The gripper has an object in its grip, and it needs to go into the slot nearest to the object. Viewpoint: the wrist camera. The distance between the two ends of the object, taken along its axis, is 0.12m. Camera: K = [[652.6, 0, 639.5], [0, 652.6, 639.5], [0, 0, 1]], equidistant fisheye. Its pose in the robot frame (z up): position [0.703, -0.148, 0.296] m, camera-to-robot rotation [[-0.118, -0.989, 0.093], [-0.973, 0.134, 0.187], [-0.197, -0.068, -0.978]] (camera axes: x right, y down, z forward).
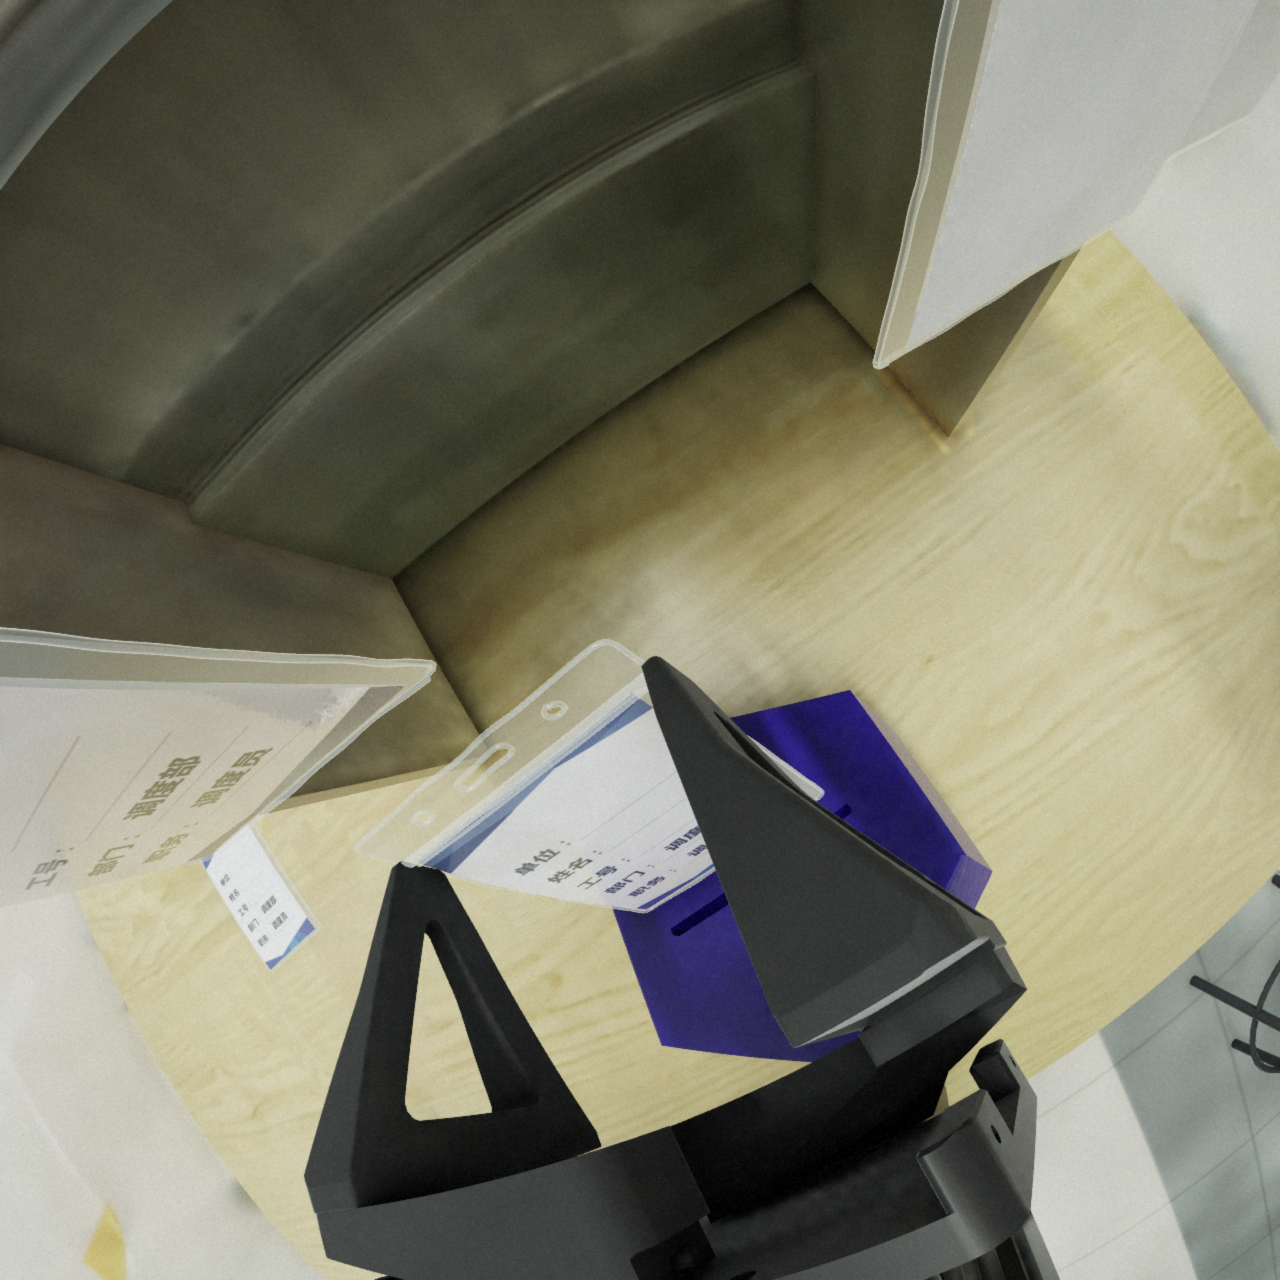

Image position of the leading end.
(733, 858)
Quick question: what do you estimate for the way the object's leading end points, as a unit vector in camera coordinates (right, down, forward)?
[0.54, 0.42, 0.73]
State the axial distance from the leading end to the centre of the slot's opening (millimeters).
8.2
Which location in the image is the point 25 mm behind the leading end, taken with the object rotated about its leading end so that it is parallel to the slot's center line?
(688, 844)
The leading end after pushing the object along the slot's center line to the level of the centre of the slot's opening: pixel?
(745, 861)
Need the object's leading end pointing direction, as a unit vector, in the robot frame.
[-0.41, -0.33, -0.85]
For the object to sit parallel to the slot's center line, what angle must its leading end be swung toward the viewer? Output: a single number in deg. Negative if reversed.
7
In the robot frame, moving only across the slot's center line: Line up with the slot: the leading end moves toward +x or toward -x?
-x
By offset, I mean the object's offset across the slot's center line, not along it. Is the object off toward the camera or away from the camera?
away from the camera
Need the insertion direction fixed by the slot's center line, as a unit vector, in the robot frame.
[-0.42, -0.44, -0.79]
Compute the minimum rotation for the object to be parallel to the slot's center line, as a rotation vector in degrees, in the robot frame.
[-7, 2, 2]
